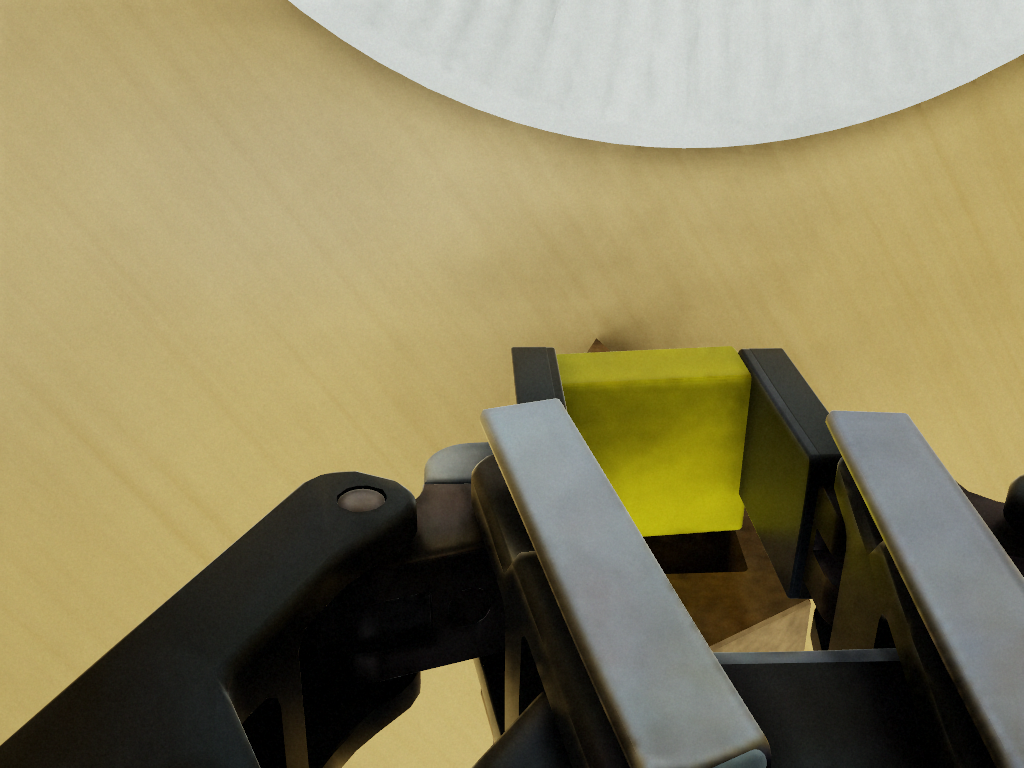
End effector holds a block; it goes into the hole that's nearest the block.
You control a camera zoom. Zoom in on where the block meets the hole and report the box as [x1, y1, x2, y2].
[420, 280, 780, 640]
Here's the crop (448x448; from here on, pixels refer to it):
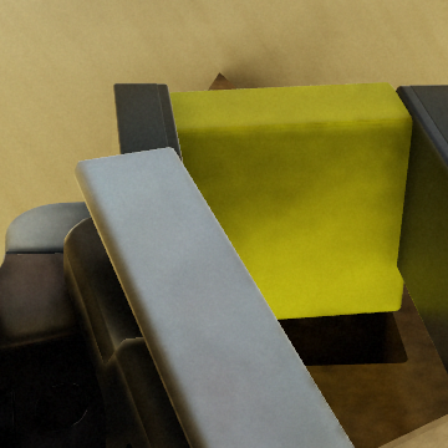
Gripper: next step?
Swing the block's tail end 4.6 deg closer to the camera, pivoting on its leading end. Twist it 7.4 deg clockwise, as seen from its tail end. Shift the block 1 mm right and 1 mm closer to the camera. Then push it straight in.
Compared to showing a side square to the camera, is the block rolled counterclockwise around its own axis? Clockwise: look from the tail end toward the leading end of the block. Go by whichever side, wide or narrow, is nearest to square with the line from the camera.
yes
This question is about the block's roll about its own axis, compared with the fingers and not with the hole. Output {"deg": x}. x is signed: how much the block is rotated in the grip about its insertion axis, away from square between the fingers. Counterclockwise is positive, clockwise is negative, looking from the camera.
{"deg": 5.8}
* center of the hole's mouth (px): x=271, y=333
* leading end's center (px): x=268, y=296
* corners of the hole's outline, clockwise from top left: x=142, y=305, x=387, y=298, x=409, y=362, x=147, y=370
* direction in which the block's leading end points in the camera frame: [-0.01, 0.91, 0.41]
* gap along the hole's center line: 5 mm
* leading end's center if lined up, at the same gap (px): x=273, y=299
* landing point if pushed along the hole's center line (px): x=266, y=329
